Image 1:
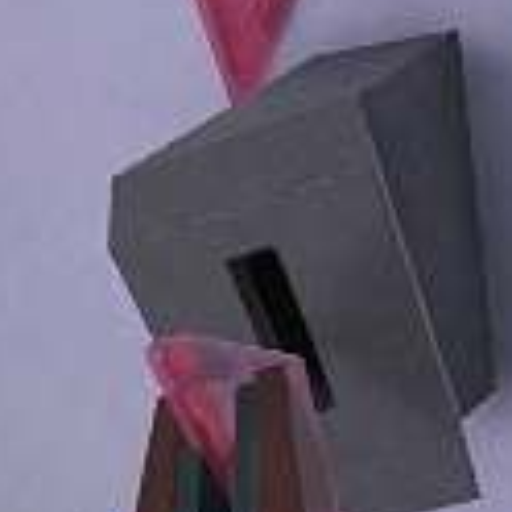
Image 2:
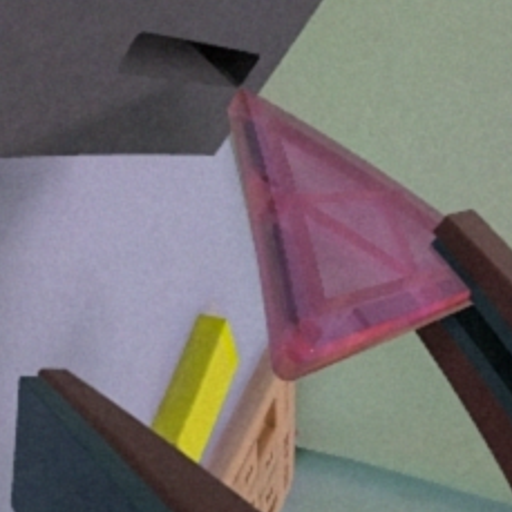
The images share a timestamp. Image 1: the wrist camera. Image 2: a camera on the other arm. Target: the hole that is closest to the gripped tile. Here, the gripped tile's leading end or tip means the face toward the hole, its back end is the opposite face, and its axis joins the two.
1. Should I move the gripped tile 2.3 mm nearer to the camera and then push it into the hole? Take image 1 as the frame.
Not yet. That move goes the wrong way. Tilt the gripped tile's back end 3 degrees to the right, pivoting on its leading end. Shift the gripped tile 2.3 mm further from the camera. Then push it straight in.

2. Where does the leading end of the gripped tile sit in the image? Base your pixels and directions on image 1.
(286, 362)

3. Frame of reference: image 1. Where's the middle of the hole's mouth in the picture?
(283, 336)

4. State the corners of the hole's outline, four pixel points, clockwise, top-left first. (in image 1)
(223, 260), (274, 244), (338, 407), (292, 420)

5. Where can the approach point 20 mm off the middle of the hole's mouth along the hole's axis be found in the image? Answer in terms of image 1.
(292, 409)

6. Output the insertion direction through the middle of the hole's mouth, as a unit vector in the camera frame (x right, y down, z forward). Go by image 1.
[0.03, -0.65, 0.76]

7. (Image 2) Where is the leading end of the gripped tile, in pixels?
(235, 98)

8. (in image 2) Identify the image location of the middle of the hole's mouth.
(195, 62)

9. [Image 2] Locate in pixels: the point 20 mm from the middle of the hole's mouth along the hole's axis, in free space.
(266, 133)

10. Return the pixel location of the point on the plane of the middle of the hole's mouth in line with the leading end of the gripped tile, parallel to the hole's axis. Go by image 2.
(200, 65)

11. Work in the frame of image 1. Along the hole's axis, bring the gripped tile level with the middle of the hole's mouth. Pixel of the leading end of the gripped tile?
(282, 327)
